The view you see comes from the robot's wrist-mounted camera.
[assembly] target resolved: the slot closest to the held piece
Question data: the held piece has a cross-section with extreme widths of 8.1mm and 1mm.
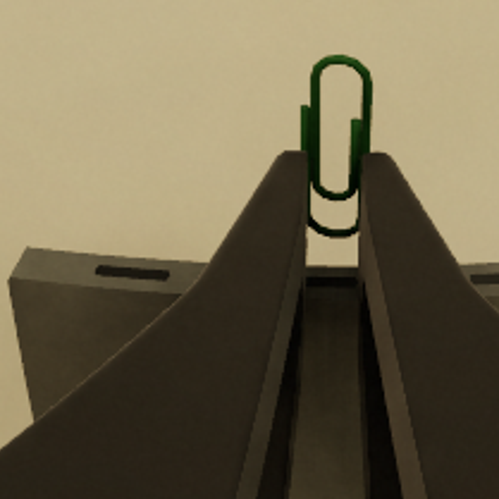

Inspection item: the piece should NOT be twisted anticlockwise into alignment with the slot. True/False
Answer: False
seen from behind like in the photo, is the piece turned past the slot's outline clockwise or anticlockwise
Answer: clockwise
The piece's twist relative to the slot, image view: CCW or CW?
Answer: CW
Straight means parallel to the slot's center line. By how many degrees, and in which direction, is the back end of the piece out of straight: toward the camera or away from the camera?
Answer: 14.8°, toward the camera
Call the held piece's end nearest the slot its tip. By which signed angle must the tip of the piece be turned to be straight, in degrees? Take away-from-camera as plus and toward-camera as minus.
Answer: -14.8°
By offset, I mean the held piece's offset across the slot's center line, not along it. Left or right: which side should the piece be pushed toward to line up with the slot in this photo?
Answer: left
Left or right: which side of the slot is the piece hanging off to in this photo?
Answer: right
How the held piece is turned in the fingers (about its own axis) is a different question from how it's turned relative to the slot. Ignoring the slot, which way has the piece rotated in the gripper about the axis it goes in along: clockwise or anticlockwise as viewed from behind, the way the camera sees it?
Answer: clockwise
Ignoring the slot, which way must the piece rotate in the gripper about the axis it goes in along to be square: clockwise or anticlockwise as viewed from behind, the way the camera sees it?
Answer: anticlockwise
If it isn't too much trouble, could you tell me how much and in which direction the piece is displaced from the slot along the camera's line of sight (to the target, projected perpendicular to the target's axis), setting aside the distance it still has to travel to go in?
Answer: 6.6 mm away from the camera
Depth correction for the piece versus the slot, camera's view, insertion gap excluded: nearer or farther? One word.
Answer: nearer
